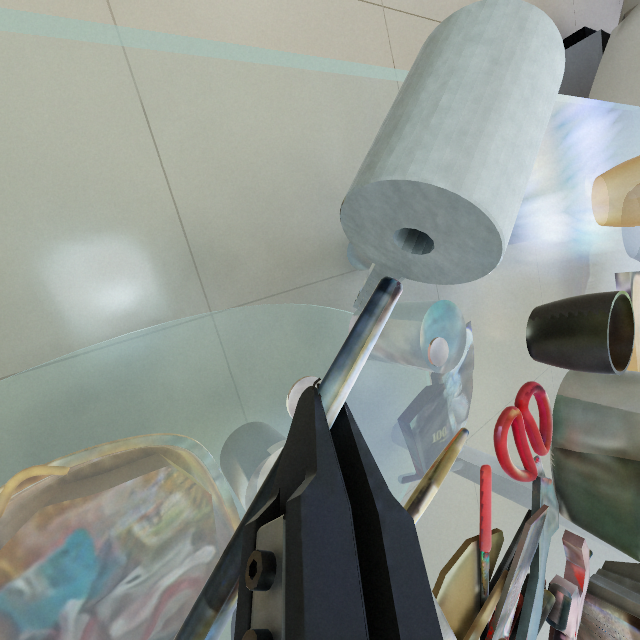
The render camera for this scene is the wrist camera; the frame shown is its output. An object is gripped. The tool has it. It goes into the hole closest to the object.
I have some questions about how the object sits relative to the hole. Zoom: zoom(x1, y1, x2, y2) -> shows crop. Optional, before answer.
zoom(320, 200, 530, 410)
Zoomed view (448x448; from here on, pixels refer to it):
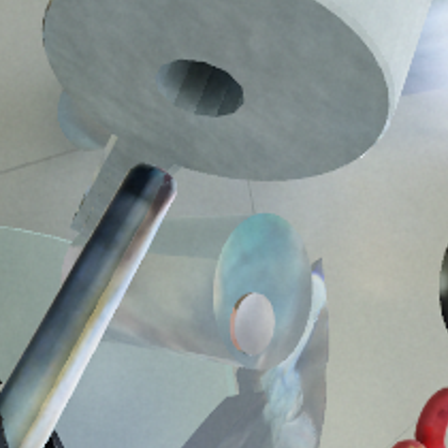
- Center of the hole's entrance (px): (198, 89)
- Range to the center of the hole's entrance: 9.1 cm
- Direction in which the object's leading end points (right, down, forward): [0.48, -0.88, -0.04]
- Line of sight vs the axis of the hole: 57°
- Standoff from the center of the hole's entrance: 0.0099 m
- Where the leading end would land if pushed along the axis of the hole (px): (185, 107)
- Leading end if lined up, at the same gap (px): (171, 154)
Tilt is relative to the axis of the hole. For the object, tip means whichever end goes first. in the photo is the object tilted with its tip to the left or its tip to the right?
right
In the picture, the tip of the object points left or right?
right
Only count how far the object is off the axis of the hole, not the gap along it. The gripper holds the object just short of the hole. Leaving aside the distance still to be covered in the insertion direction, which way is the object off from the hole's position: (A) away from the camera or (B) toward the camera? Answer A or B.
A
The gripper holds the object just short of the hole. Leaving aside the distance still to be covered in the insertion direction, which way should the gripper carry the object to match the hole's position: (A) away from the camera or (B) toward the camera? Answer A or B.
B
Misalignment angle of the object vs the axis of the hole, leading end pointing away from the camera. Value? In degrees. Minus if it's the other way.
-16
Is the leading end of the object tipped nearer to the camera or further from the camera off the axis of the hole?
Nearer
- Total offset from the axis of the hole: 0.0052 m
